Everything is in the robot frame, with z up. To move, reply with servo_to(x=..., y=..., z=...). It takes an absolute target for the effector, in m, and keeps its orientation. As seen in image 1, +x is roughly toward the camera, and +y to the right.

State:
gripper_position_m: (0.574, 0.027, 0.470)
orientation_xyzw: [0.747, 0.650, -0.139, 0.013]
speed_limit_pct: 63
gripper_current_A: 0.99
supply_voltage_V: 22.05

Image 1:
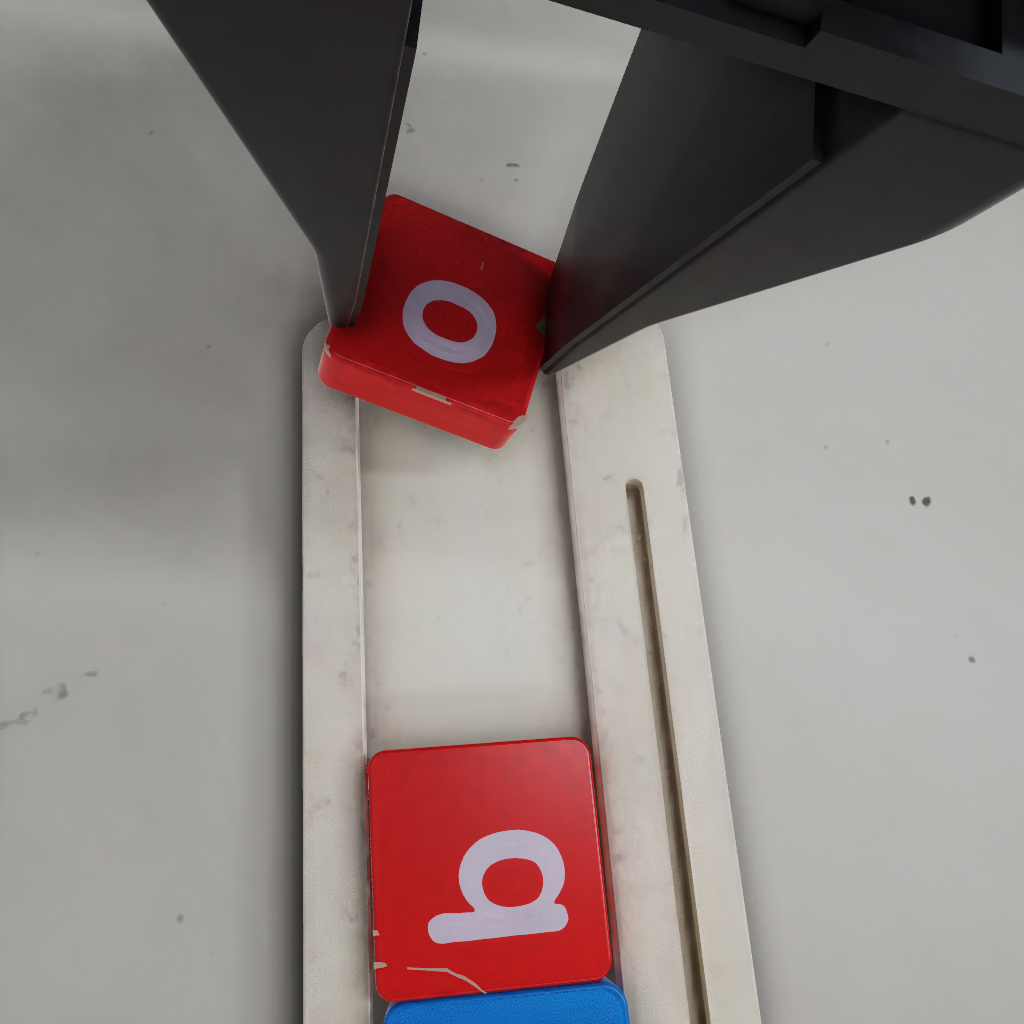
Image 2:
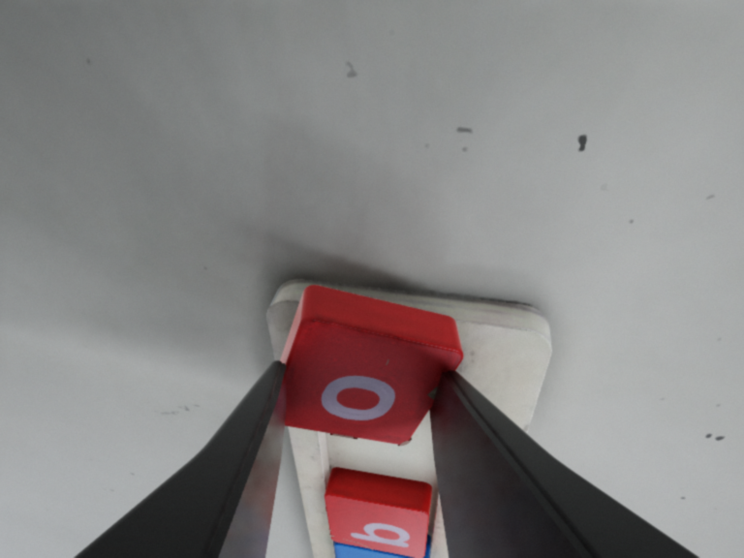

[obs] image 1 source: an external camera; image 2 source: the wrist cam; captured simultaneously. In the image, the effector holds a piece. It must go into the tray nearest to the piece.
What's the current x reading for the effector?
0.574

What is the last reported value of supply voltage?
22.05 V

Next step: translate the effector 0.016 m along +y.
servo_to(x=0.574, y=0.043, z=0.470)

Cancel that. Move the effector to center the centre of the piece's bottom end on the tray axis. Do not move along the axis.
servo_to(x=0.606, y=0.030, z=0.470)
